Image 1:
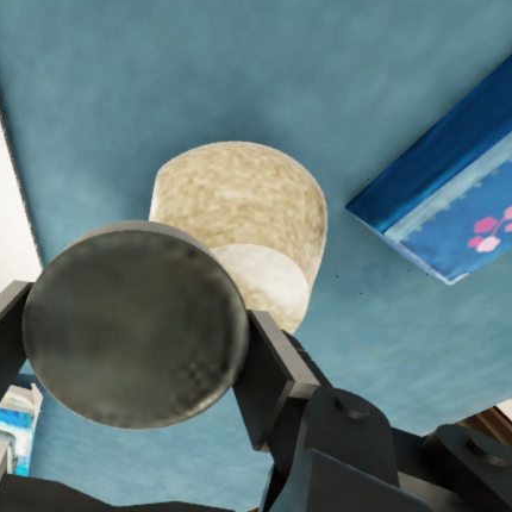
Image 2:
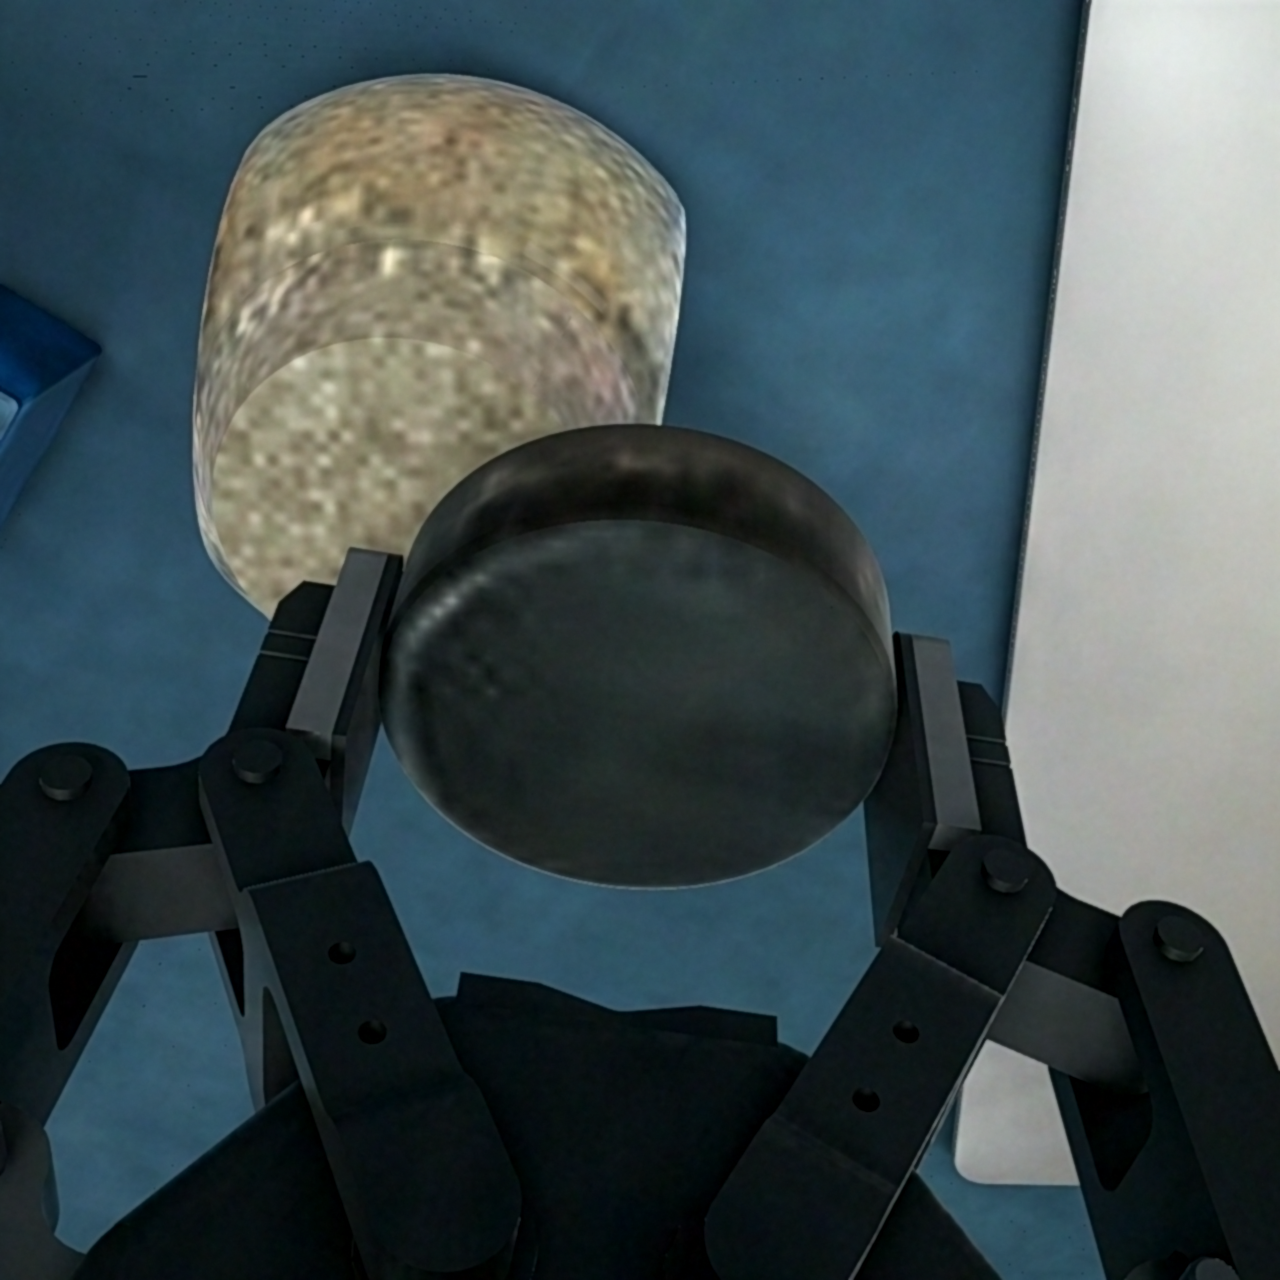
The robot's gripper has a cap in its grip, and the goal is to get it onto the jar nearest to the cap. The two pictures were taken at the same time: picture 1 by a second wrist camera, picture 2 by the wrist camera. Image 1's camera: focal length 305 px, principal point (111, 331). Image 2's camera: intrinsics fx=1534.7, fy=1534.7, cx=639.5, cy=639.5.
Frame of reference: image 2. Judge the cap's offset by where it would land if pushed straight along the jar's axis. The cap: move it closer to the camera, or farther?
Closer
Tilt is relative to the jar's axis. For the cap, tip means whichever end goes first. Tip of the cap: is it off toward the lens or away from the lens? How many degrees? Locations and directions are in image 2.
Toward the lens, 10°
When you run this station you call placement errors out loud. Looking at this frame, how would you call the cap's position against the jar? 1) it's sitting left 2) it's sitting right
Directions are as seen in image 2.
2
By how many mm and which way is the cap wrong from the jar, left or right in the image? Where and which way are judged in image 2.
35.0 mm right
